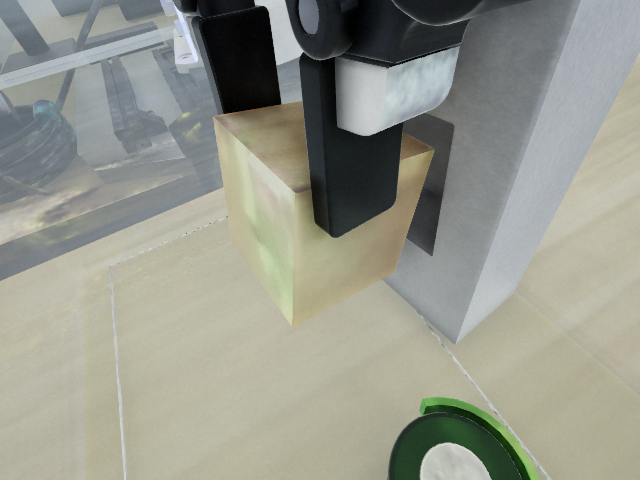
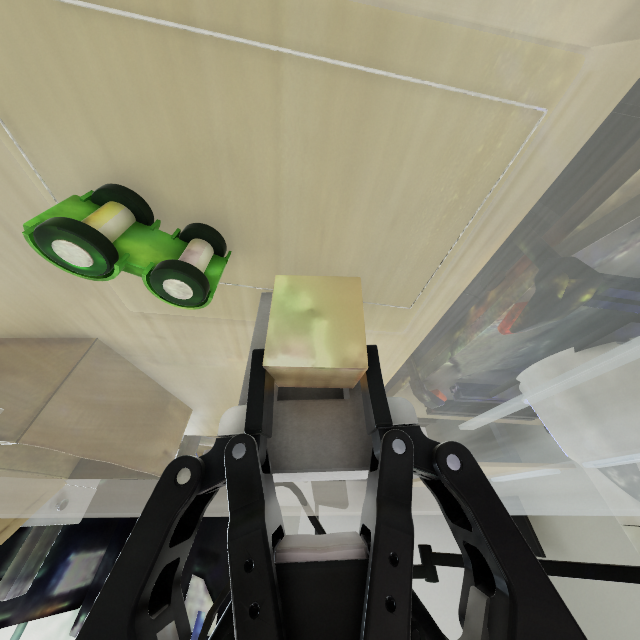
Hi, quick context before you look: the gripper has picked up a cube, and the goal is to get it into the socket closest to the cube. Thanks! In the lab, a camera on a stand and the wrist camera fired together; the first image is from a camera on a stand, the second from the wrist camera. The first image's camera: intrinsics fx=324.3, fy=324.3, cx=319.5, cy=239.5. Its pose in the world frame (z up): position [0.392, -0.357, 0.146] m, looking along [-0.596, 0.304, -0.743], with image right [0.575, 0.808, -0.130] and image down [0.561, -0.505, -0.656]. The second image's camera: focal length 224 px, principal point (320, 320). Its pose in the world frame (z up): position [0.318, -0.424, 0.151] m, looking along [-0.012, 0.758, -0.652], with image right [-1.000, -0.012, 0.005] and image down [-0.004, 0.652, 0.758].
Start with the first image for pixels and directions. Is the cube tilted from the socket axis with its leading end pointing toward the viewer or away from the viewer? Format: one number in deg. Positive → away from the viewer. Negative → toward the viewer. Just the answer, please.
+10
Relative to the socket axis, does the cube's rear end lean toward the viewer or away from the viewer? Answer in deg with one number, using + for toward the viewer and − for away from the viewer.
+10
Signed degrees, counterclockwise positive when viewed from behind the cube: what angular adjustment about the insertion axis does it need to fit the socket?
+3
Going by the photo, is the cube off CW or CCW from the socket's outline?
It's off 3° CW.
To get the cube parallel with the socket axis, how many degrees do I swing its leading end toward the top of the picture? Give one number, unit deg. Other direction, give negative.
+9
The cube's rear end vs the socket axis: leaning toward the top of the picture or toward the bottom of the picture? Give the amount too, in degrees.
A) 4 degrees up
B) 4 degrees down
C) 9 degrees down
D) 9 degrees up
D
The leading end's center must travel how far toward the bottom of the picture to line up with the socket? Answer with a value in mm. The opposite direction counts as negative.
-0.9
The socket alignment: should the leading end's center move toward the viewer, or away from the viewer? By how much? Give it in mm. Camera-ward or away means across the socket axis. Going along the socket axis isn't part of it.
7.7 mm toward
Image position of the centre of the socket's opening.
(386, 170)
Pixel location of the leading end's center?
(365, 186)
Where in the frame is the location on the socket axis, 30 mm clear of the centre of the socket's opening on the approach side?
(318, 211)
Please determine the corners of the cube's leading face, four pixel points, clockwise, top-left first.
(334, 94), (436, 148), (395, 273), (323, 208)
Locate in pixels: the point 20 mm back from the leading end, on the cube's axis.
(322, 201)
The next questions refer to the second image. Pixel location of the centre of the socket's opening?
(309, 361)
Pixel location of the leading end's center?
(316, 348)
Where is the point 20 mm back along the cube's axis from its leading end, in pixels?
(316, 337)
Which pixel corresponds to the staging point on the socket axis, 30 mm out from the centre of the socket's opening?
(308, 334)
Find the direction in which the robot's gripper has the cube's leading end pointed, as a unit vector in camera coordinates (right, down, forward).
[-0.01, 0.46, 0.89]
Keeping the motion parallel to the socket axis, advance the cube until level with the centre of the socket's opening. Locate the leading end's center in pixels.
(316, 353)
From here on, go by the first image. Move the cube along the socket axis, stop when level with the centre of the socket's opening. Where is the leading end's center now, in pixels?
(377, 179)
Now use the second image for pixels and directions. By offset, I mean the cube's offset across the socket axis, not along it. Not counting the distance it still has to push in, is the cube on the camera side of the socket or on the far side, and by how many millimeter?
On the far side, 6.1 mm.
